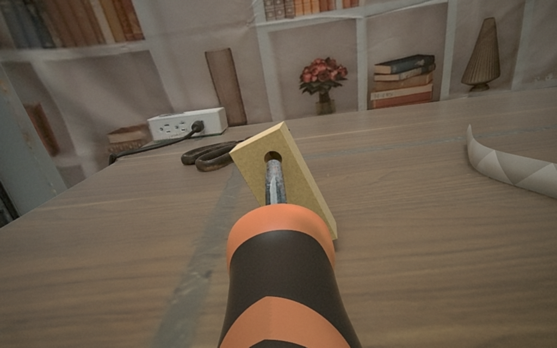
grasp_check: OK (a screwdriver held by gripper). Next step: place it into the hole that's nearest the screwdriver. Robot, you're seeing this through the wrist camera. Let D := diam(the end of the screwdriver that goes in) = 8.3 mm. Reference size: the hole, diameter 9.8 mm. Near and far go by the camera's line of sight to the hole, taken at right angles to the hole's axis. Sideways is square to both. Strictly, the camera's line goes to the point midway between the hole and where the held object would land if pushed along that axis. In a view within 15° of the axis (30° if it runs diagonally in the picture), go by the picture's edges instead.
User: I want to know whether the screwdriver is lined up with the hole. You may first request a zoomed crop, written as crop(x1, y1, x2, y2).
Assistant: crop(210, 110, 310, 210)
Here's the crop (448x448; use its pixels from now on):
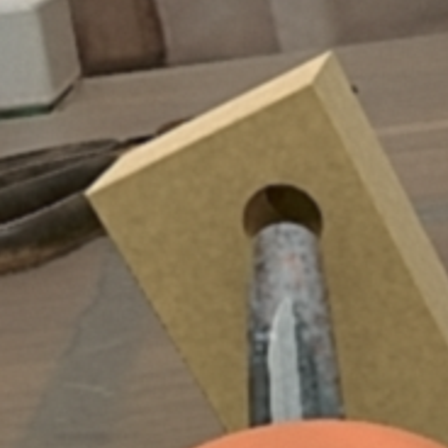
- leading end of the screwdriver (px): [284, 257]
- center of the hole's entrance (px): [282, 222]
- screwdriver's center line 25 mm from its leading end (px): [295, 394]
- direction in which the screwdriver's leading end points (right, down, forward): [-0.05, -0.51, 0.86]
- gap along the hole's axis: 17.2 mm
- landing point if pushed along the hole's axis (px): [308, 206]
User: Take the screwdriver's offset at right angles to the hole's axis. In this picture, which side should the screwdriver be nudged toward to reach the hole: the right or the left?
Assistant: It should be nudged toward the left.
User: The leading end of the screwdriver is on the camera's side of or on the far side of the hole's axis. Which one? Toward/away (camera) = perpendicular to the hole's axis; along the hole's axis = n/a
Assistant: camera's side
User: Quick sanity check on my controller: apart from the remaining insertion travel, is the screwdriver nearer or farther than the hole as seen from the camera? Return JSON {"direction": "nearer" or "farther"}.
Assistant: {"direction": "nearer"}
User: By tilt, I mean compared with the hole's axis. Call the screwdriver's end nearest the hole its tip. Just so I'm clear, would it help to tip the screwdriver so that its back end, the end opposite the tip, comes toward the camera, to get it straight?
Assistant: Yes
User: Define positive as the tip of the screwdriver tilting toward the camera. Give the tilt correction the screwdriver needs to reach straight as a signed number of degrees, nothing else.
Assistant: -3
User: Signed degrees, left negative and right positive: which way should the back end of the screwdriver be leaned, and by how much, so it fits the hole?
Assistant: -14°
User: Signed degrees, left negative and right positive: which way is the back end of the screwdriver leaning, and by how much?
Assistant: +14°
